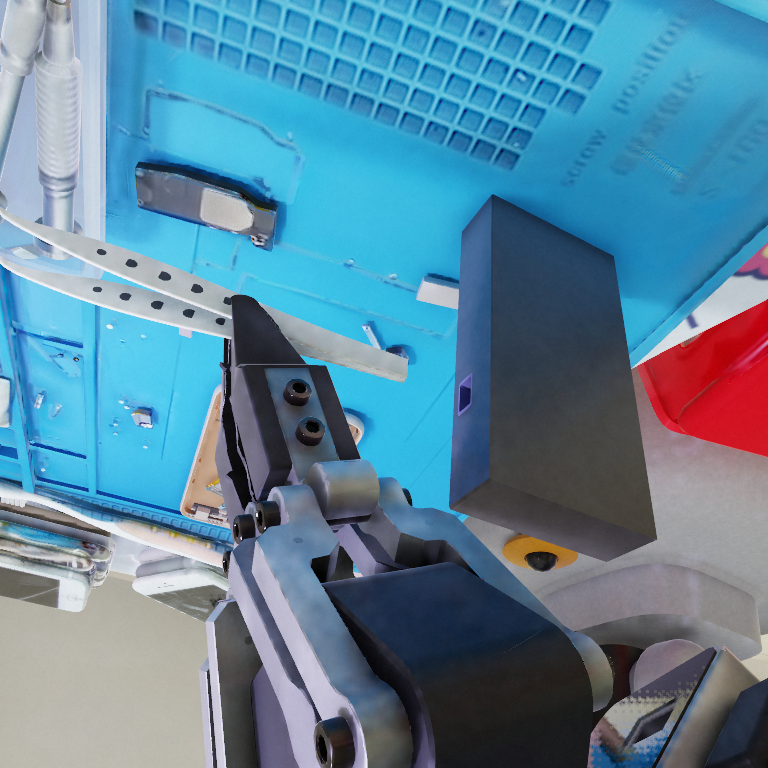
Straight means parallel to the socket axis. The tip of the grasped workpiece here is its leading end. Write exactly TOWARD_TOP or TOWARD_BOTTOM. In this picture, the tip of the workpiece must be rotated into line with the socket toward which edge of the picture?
TOWARD_BOTTOM
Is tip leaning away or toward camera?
toward
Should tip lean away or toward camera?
away
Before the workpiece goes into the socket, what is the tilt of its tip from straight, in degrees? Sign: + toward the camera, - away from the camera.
+7°
